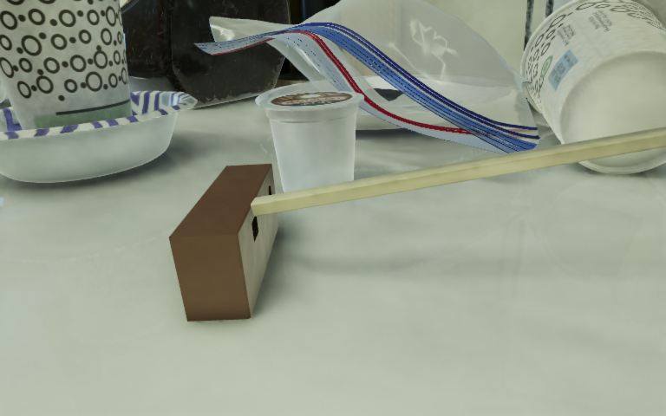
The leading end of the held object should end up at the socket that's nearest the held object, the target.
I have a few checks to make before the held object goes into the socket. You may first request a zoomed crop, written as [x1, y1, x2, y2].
[220, 150, 350, 280]
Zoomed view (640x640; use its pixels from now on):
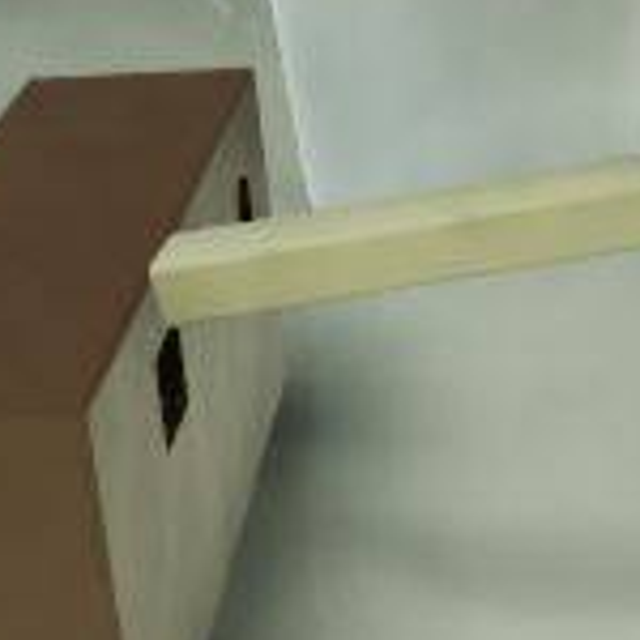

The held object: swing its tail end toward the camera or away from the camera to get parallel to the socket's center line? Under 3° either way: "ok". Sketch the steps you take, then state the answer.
If it were straight, the held object would be seen about 78° from end-on
It's seen about 68° from end-on
Its tail end leans 78 - 68 = 10° toward the camera, so its leading end points away from the camera
So: Away

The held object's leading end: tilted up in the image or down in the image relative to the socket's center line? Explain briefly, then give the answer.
Leading end at (170, 281)
20 mm back along its center line: (478, 228)
If it were straight, that would be at (490, 265)
The difference has a component of 36.4 px up in the image
At about 16.31 px/mm, that's 36.4 / 16.31 = 2.2 mm
Its tail end leans asin(2.2 / 20) = 6° that way, so its leading end points down in the image
So: Down

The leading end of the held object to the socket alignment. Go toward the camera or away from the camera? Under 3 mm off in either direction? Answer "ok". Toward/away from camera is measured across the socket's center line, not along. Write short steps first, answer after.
Leading end at (170, 281), socket at (172, 382)
Gap along the axis ≈ 1.8 mm
Pushed straight in, it lands at (142, 282)
Its miss has a component of 25.3 px toward the camera
Scale that way ≈ 3.39 px/mm
Offset = 25.3 / 3.39 = 7.5 mm
So: Away

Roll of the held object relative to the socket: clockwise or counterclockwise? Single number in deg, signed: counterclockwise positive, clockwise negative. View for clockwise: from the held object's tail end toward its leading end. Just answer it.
2

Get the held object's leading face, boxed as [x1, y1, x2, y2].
[147, 232, 192, 330]

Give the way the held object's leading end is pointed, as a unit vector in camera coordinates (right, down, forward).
[-0.97, 0.16, 0.20]
